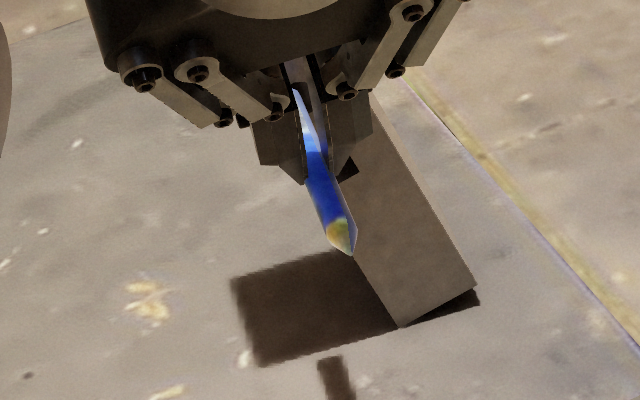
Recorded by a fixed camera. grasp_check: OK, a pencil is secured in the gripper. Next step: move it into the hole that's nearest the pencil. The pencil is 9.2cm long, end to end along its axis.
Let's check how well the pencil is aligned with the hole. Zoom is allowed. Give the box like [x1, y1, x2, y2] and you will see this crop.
[230, 40, 360, 170]
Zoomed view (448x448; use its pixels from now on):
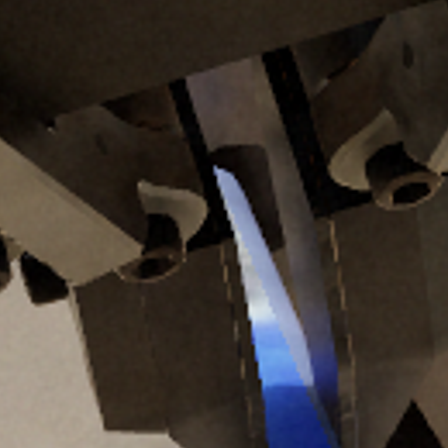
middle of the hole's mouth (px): [235, 206]
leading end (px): [197, 209]
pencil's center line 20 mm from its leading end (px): [240, 314]
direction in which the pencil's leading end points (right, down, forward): [-0.19, -0.47, 0.86]
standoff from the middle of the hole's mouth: 3.8 mm
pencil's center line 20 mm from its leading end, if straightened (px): [247, 331]
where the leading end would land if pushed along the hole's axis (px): [187, 186]
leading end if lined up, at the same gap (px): [245, 228]
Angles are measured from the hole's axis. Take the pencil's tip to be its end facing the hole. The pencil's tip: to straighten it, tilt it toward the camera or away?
Toward, by 5°.
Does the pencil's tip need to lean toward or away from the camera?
It needs to lean toward the camera.
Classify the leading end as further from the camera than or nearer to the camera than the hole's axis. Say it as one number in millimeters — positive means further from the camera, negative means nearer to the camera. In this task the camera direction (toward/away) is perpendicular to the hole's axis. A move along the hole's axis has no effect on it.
-3.6
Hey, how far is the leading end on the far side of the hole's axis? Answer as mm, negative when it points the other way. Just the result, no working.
-3.6
